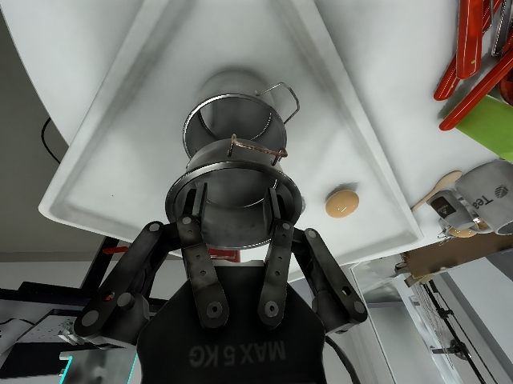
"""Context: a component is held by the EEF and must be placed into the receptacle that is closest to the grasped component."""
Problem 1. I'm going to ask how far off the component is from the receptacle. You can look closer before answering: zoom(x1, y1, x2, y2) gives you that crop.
zoom(120, 50, 330, 260)
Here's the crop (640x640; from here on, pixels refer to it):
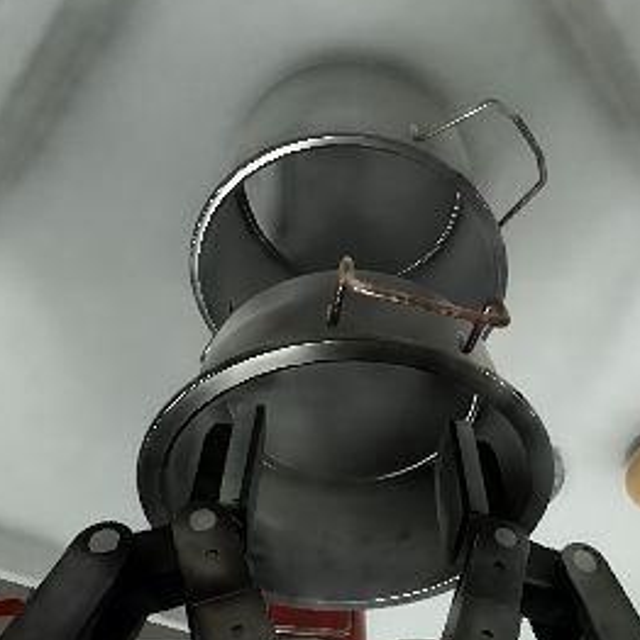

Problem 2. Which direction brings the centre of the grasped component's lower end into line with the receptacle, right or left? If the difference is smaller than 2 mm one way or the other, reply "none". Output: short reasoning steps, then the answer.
Leading end at (352, 392), receptacle at (353, 295)
Gap along the axis ≈ 24.4 mm
Pushed straight in, it lands at (352, 341)
Its miss has a component of 1.5 px left
Scale that way ≈ 3.14 px/mm
Offset = 1.5 / 3.14 = 0.5 mm
Final answer: none

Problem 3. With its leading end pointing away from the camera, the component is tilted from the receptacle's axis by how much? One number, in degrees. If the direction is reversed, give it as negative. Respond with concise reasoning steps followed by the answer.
If it were straight, the component would be seen about 45° from end-on
It's seen about 40° from end-on
Its back end leans 45 - 40 = 5° toward the camera, so its leading end points away from the camera
Final answer: 5

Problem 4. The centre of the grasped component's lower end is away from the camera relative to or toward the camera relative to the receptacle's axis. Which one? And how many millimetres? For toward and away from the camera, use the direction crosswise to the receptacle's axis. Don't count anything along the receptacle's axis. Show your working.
Leading end at (352, 392), receptacle at (353, 295)
Gap along the axis ≈ 24.4 mm
Pushed straight in, it lands at (352, 341)
Its miss has a component of 45.6 px away from the camera
Scale that way ≈ 2.51 px/mm
Offset = 45.6 / 2.51 = 18.2 mm
Final answer: 18.2 mm away

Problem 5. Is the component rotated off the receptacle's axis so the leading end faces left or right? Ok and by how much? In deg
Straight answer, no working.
0°

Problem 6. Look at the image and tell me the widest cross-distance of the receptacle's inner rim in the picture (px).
295

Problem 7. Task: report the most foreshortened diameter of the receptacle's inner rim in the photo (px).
248

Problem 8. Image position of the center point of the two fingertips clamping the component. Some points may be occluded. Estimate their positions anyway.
(353, 421)

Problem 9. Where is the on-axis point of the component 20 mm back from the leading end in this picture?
(352, 437)

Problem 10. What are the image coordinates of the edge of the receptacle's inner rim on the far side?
(353, 397)

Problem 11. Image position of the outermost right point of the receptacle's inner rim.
(495, 298)

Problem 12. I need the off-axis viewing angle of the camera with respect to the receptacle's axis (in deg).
35

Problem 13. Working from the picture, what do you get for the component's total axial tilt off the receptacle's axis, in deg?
5
